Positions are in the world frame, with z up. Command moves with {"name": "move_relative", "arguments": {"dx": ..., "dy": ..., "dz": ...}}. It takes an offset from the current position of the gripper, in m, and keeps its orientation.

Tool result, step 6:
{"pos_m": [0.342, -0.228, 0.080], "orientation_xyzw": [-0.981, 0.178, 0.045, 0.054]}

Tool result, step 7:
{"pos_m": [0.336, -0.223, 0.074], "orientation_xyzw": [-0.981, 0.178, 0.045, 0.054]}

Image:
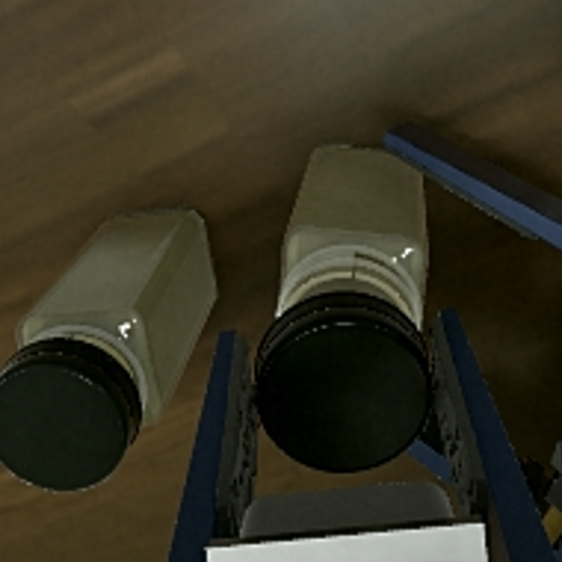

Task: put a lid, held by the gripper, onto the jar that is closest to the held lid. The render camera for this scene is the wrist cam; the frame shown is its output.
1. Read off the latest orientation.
[-0.981, 0.178, 0.045, 0.054]
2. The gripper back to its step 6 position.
{"name": "move_relative", "arguments": {"dx": 0.006, "dy": -0.005, "dz": 0.006}}
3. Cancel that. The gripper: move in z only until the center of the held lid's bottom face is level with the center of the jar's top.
{"name": "move_relative", "arguments": {"dx": 0.000, "dy": 0.000, "dz": -0.017}}
